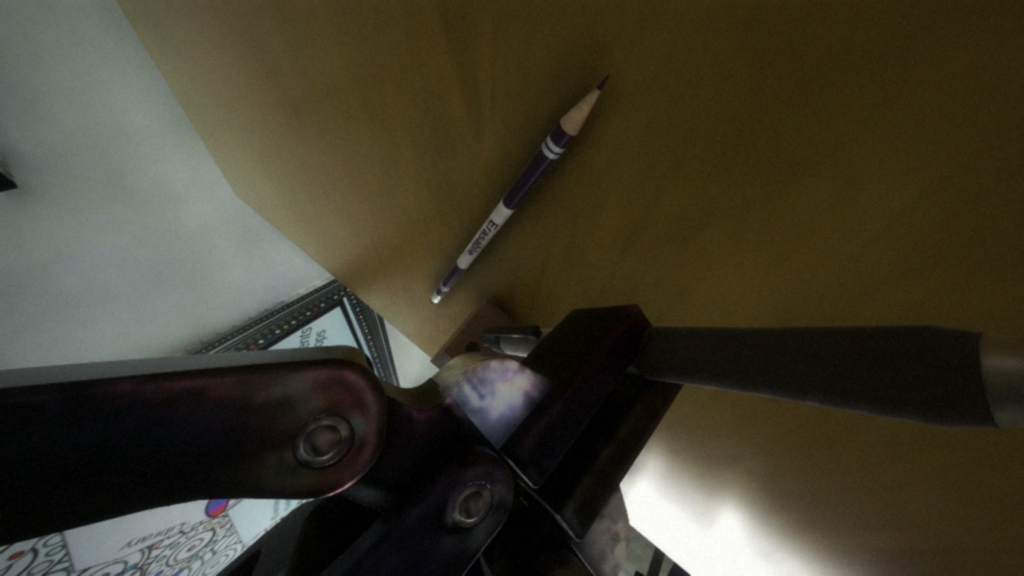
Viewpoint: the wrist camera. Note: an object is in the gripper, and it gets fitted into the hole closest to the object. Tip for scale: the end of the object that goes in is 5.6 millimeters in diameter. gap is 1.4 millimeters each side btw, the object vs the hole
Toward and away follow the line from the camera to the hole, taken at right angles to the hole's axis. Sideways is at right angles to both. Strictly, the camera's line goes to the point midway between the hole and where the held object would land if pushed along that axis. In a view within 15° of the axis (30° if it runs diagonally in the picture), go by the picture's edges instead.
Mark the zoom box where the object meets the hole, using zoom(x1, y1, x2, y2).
zoom(430, 290, 530, 390)
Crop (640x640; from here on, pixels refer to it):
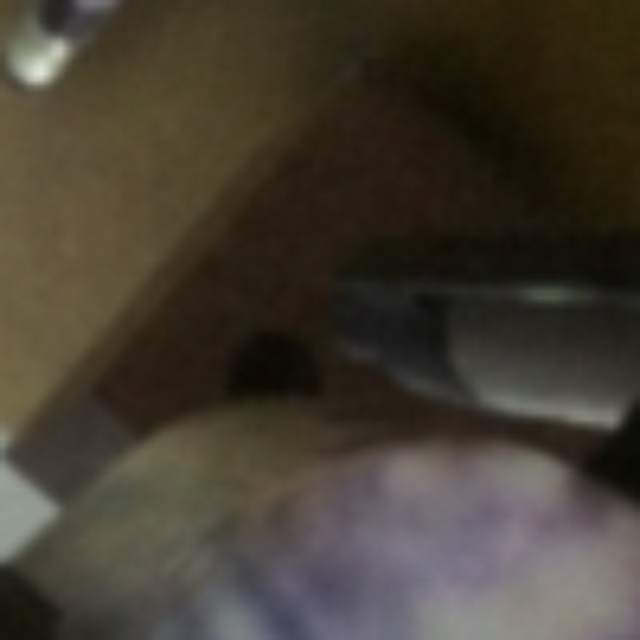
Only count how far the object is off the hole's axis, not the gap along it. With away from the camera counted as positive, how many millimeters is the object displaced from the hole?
-7 mm
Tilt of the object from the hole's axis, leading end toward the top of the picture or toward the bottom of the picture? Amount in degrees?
12.5° up
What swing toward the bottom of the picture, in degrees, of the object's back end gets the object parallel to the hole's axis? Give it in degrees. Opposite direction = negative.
-12.5
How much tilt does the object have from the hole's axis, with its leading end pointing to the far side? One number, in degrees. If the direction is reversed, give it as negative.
7.5
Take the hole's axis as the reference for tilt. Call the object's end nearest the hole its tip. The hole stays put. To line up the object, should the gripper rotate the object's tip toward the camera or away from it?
Rotate the tip 7.5° toward the camera.
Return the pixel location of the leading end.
(361, 316)
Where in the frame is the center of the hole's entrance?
(273, 379)
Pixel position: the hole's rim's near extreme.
(232, 403)
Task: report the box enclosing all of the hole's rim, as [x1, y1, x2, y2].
[226, 330, 319, 429]
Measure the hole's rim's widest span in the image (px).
100
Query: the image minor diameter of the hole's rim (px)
91
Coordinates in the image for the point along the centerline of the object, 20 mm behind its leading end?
(489, 325)
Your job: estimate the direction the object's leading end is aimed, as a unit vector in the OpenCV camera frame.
[-0.46, 0.12, 0.88]
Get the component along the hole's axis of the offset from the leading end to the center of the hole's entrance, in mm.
34
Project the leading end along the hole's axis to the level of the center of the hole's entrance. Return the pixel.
(202, 408)
